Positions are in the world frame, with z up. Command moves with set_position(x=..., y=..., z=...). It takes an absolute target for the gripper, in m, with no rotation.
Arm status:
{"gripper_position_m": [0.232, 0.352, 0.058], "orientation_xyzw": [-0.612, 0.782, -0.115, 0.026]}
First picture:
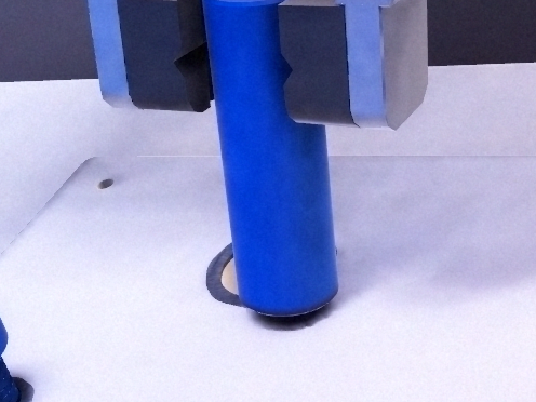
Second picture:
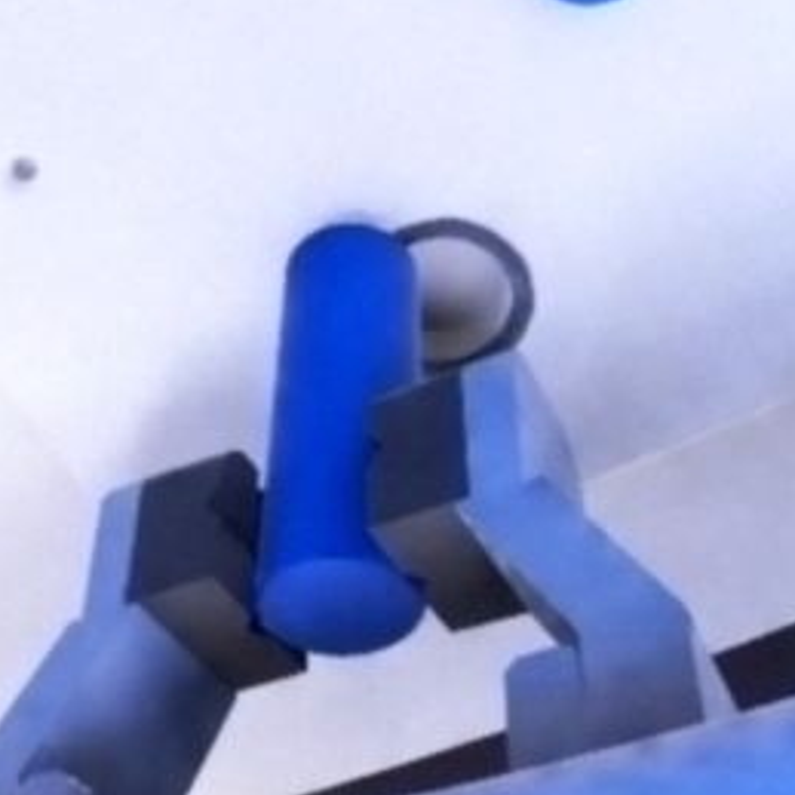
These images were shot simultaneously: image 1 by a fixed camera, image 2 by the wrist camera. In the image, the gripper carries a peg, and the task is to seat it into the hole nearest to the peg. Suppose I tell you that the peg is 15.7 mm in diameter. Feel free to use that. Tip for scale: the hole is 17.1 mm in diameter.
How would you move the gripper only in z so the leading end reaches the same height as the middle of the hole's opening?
set_position(x=0.232, y=0.352, z=0.056)

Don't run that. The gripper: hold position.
set_position(x=0.232, y=0.352, z=0.058)
